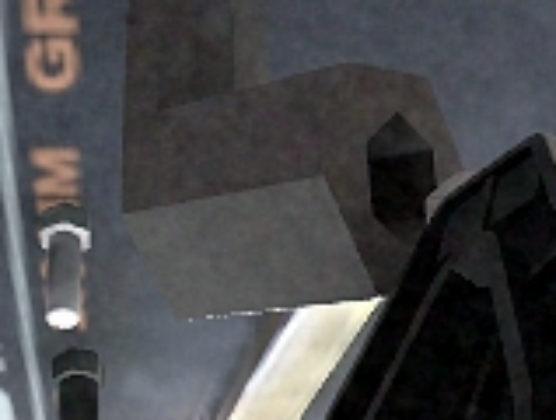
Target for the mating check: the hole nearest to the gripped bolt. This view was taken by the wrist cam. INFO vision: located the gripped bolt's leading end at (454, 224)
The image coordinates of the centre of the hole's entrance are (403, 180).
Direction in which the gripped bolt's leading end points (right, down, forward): [-0.74, 0.10, 0.67]
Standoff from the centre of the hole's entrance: 4 mm
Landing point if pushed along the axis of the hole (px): (421, 228)
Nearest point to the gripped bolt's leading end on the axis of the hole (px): (436, 174)
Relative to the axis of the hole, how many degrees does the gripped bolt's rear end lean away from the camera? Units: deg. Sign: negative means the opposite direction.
-15
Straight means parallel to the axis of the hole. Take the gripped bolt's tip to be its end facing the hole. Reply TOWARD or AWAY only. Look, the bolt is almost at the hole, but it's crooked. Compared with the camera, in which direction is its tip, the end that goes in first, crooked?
AWAY
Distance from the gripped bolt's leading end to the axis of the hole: 5 mm
